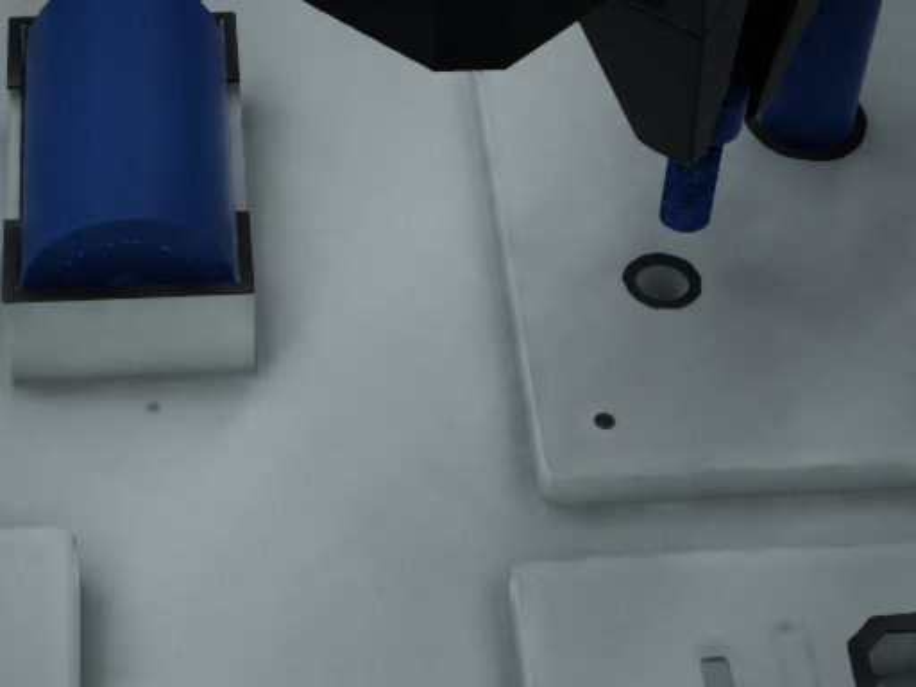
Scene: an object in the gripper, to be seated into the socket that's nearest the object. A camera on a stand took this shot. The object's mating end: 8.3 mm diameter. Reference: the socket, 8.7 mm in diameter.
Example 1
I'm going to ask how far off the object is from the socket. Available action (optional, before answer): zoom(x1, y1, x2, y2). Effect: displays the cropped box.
zoom(530, 120, 770, 360)
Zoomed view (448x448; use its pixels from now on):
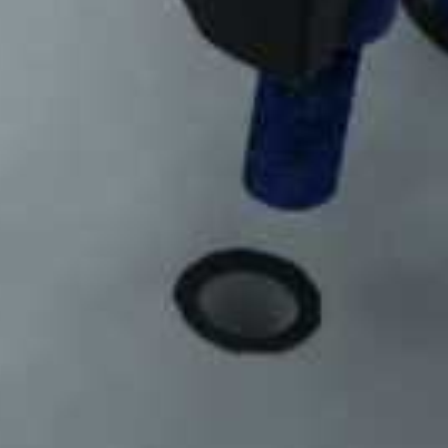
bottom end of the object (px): (288, 183)
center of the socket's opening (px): (248, 300)
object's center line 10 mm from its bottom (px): (304, 96)
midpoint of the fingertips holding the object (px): (316, 6)
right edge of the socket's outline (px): (298, 310)
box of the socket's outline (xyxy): [199, 264, 298, 337]
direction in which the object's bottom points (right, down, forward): [-0.07, 0.71, 0.70]
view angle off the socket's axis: 43 degrees
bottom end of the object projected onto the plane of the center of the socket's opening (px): (272, 269)
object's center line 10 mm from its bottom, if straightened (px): (304, 101)

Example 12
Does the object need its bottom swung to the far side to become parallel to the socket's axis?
yes

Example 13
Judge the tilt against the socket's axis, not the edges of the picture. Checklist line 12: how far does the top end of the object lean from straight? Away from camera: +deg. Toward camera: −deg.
4°

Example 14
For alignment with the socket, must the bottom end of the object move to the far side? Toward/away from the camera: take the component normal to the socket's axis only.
no
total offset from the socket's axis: 5 mm
